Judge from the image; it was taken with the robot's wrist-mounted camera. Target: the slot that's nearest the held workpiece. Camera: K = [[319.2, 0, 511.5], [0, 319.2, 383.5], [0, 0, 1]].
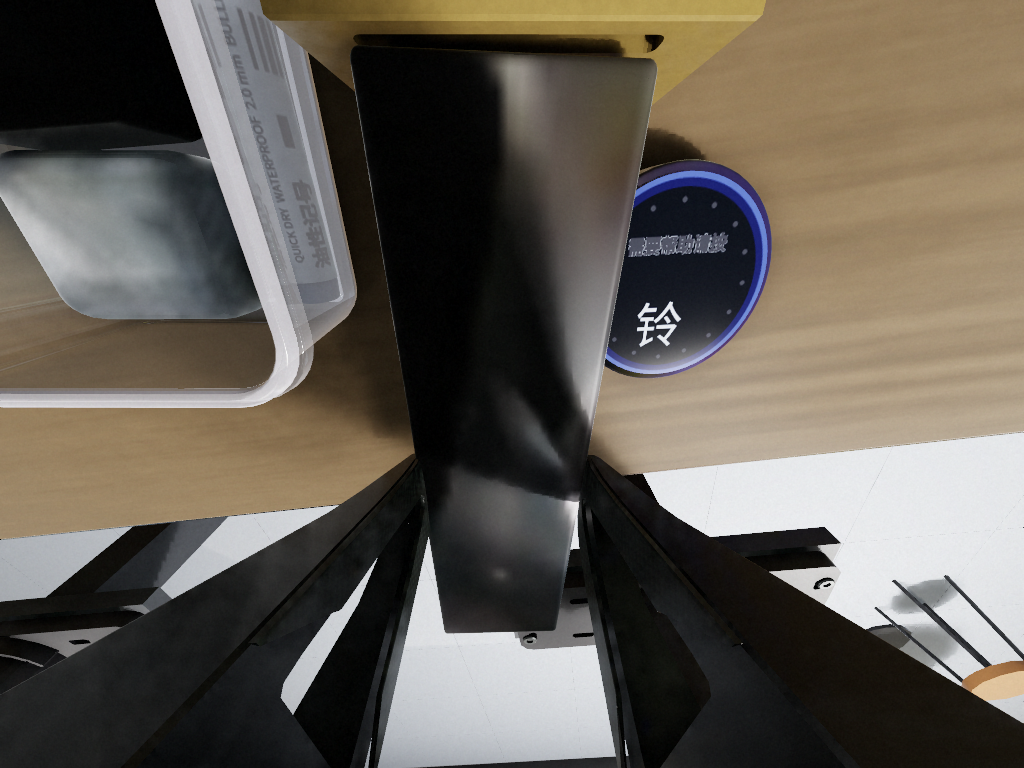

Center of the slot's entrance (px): (509, 44)
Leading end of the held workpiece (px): (506, 54)
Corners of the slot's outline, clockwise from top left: (348, 34), (668, 34), (652, 53), (364, 53)
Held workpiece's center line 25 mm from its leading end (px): (504, 232)
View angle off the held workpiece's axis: 74°
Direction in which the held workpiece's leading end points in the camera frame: [0.02, -0.87, -0.49]
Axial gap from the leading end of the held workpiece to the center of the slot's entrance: 2.3 mm
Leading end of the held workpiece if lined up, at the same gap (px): (509, 63)
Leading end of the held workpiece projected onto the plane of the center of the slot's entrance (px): (506, 34)
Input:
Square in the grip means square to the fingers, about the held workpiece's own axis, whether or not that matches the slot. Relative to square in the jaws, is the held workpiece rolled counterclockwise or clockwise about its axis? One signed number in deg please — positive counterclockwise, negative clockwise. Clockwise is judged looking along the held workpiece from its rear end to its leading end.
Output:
-1
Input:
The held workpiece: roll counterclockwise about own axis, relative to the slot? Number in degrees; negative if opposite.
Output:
-2
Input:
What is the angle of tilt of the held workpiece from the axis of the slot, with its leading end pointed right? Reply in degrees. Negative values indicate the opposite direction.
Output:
1
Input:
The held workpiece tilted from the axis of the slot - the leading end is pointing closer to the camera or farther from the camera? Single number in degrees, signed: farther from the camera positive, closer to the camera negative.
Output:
-2
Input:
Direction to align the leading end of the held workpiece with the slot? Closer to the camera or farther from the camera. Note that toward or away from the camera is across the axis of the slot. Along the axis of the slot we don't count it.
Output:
Farther
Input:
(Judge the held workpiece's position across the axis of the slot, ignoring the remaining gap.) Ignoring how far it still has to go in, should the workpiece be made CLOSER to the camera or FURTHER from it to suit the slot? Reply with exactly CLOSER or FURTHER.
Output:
FURTHER
